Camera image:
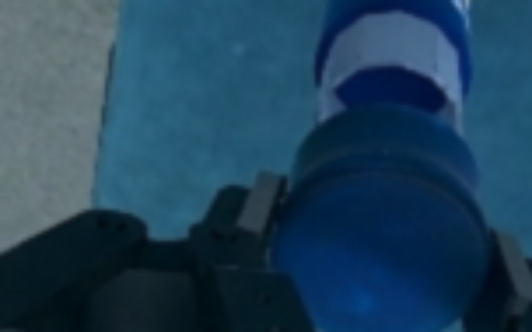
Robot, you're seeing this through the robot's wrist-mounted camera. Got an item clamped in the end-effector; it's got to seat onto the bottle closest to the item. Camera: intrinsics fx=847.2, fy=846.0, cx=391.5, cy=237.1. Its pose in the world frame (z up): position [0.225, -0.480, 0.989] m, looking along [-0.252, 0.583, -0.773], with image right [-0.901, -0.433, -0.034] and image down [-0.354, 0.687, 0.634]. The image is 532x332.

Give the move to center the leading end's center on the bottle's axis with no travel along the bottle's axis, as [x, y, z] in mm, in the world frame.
[1.1, -2.9, 0.0]
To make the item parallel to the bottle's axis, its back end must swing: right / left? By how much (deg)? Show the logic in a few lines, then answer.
Leading end at (384, 189)
30 mm back along its center line: (379, 257)
If it were straight, that would be at (378, 269)
The difference has a component of 0.0 px right
At about 4.59 px/mm, that's 0.0 / 4.59 = 0.0 mm
Its back end leans asin(0.0 / 30) = 0° that way
=> 0°
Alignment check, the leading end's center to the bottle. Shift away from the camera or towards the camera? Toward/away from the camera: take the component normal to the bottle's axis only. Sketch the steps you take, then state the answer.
Leading end at (384, 189), bottle at (389, 127)
Gap along the axis ≈ 23.7 mm
Pushed straight on, it lands at (387, 137)
Its miss has a component of 9.9 px away from the camera
Scale that way ≈ 3.19 px/mm
Offset = 9.9 / 3.19 = 3.1 mm
=> towards
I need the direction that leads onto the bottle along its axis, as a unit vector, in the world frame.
[0.00, 0.00, -1.00]
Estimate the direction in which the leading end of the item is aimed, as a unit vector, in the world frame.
[-0.04, 0.10, -0.99]
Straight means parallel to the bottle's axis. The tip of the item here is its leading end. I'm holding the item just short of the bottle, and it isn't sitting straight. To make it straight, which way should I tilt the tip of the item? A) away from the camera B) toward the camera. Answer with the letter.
B
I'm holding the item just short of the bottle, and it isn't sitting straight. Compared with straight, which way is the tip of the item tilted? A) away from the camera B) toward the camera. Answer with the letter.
A
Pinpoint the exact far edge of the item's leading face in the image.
(379, 266)
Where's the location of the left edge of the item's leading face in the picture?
(289, 182)
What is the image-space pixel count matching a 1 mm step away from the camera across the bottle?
3.2
